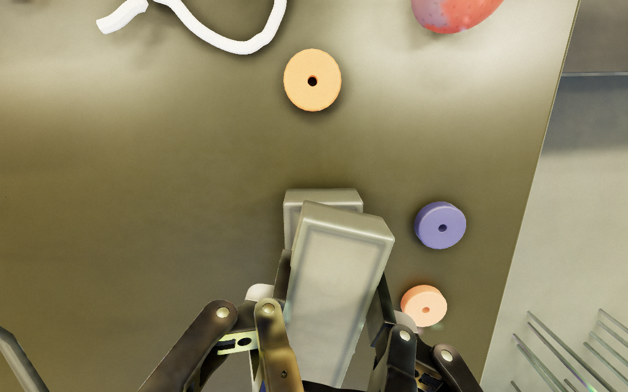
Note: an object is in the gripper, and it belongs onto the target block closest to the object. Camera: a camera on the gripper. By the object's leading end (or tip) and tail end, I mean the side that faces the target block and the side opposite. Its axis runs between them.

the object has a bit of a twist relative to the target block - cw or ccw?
cw
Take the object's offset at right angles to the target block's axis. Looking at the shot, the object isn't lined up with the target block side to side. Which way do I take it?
Right
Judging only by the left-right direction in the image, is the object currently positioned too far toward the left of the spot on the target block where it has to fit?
Yes
